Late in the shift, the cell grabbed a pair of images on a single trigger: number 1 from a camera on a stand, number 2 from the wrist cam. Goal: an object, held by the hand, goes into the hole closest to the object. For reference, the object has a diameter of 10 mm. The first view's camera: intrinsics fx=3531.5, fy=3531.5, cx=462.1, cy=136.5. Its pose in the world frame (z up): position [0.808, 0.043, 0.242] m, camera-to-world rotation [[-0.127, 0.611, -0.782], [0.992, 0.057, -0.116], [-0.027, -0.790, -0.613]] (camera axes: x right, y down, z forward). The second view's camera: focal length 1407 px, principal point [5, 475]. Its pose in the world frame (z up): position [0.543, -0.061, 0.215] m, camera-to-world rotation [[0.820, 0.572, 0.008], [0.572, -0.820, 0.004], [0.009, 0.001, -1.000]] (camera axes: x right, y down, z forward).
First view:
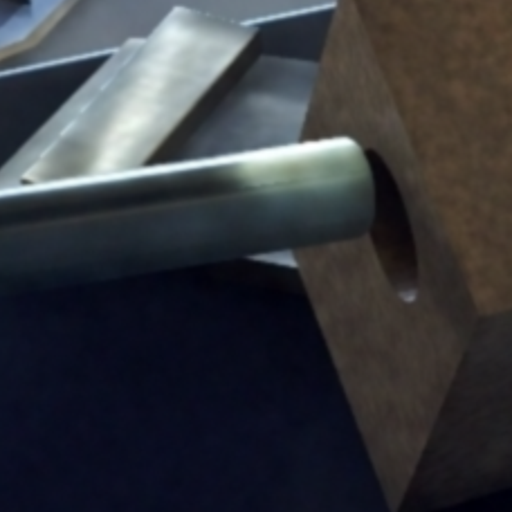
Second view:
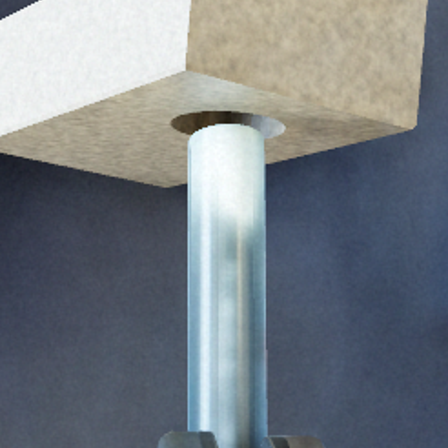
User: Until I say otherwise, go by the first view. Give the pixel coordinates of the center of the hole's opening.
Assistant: [388, 225]
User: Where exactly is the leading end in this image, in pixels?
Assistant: [354, 187]
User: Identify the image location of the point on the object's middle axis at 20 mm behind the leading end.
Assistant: [165, 216]
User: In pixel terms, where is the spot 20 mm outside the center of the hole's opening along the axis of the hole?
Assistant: [196, 279]
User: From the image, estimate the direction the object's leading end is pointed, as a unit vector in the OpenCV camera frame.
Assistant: [0.89, -0.13, 0.44]
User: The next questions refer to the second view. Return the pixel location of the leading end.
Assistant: [226, 138]
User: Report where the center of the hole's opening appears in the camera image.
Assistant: [227, 126]
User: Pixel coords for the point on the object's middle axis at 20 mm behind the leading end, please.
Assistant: [226, 281]
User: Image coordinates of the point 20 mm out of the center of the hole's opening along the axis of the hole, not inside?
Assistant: [214, 271]
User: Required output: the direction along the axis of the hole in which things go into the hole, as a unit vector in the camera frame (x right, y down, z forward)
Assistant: [0.09, -1.00, 0.00]
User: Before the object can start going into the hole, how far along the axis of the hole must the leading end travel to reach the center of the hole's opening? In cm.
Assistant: 0.30 cm
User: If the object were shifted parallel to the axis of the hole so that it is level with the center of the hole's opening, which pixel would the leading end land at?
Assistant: [228, 116]
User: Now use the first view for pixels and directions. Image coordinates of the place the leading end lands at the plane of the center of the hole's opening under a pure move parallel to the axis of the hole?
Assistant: [383, 179]
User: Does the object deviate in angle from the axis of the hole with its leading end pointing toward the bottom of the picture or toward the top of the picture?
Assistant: Down
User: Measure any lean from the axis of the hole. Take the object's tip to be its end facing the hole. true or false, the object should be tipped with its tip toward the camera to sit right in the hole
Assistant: true
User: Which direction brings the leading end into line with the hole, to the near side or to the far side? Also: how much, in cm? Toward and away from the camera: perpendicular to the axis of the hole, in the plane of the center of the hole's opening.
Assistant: Far side, 0.28 cm
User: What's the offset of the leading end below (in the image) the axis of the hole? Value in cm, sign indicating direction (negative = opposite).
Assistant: -0.45
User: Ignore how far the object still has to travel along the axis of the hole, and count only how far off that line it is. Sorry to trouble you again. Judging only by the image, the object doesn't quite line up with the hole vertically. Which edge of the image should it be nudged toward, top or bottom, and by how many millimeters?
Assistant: Bottom, 4.5 mm
